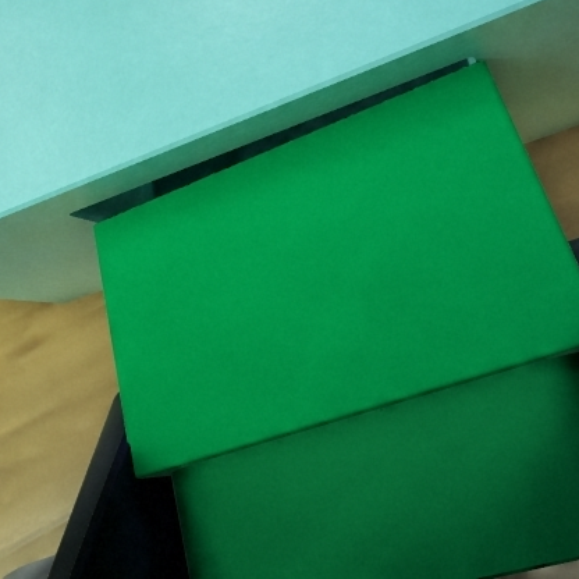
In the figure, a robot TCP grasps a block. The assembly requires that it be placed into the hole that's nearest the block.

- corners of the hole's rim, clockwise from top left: [66, 214], [473, 55], [491, 123], [166, 240]
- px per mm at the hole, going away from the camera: 1.8
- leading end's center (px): [306, 181]
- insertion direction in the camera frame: [-0.24, -0.92, 0.31]
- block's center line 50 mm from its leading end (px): [405, 508]
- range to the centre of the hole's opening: 12.0 cm
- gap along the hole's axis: 3.2 mm
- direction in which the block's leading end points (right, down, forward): [-0.23, -0.88, 0.42]
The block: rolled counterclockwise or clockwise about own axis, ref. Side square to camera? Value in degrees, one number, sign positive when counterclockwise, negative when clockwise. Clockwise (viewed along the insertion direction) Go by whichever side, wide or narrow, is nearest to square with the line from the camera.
13
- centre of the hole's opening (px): [288, 166]
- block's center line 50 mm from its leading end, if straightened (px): [401, 505]
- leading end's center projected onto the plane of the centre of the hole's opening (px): [300, 163]
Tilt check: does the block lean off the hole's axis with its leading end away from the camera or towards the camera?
away
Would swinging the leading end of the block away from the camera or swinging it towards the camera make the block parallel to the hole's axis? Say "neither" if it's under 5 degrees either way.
towards
